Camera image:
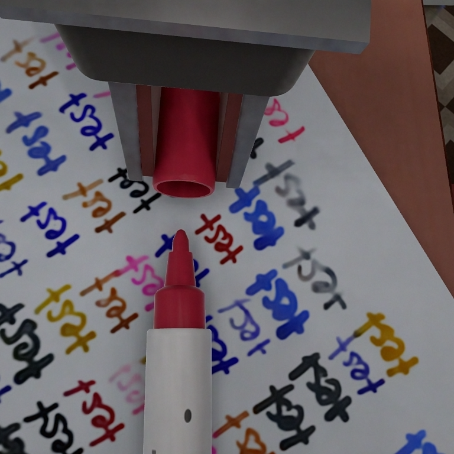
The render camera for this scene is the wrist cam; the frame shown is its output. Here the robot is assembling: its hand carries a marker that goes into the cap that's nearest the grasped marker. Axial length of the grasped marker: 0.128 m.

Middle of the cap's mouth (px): (183, 189)
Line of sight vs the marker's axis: 76 deg
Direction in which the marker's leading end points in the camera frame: [-0.01, -0.97, 0.24]
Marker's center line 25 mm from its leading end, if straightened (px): (174, 322)
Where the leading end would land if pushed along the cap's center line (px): (183, 197)
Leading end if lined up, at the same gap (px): (181, 221)
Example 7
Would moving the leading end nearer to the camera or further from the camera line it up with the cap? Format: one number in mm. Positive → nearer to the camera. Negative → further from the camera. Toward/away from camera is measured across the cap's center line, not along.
+7.6
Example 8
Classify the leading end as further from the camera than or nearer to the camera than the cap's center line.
Further
